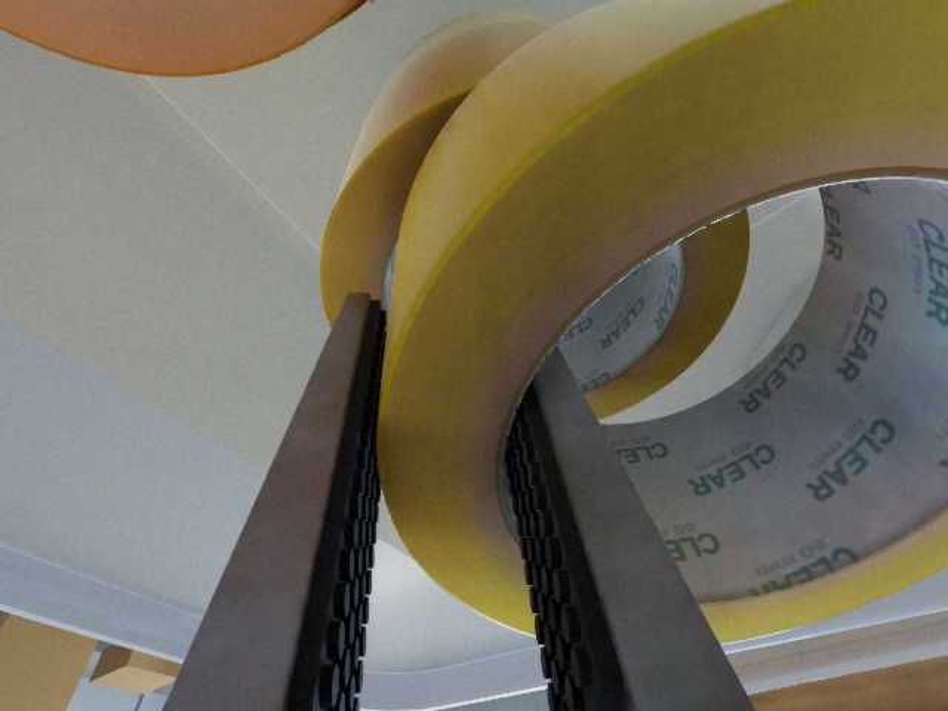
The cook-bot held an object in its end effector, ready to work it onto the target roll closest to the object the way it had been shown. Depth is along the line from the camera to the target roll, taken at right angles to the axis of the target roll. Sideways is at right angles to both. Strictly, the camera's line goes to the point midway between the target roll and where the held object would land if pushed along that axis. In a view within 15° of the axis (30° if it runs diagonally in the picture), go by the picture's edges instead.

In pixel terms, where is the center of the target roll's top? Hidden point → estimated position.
(532, 304)
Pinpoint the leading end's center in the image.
(638, 282)
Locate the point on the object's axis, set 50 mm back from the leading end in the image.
(737, 409)
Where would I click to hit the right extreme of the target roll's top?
(752, 232)
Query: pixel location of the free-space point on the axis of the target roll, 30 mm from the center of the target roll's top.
(546, 379)
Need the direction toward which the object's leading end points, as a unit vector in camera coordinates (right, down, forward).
[-0.08, -0.56, 0.83]
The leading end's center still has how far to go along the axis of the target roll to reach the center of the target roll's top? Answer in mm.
11.0 mm
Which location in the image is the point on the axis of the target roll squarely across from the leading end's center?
(537, 329)
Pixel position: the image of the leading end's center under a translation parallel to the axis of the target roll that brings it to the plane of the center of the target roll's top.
(627, 258)
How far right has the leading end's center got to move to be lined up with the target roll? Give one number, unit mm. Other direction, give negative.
-28.3
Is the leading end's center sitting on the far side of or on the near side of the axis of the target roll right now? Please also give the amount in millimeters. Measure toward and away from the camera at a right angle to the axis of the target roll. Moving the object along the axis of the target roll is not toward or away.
Near side, 4.7 mm
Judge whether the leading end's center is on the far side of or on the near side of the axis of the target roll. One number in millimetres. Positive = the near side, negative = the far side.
+4.7
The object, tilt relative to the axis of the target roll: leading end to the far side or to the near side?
Far side
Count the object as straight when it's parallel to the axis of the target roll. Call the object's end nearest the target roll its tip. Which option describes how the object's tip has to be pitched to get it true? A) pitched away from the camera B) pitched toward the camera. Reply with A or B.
B
